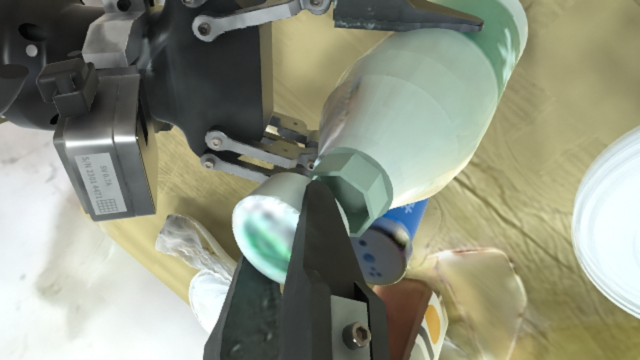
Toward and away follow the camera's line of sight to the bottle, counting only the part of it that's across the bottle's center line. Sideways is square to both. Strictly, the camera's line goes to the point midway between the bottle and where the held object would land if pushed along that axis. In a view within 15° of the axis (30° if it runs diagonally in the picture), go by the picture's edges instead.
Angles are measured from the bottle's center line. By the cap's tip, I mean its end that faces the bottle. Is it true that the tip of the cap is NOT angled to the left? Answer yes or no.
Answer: yes
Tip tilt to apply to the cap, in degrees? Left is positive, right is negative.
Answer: +3°
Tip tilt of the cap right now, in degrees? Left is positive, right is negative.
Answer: -3°
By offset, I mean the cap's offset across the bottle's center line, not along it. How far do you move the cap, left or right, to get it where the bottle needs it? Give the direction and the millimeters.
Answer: 5.6 mm right
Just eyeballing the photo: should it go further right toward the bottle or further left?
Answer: It should go further right.
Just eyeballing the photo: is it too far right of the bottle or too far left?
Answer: It's too far left.
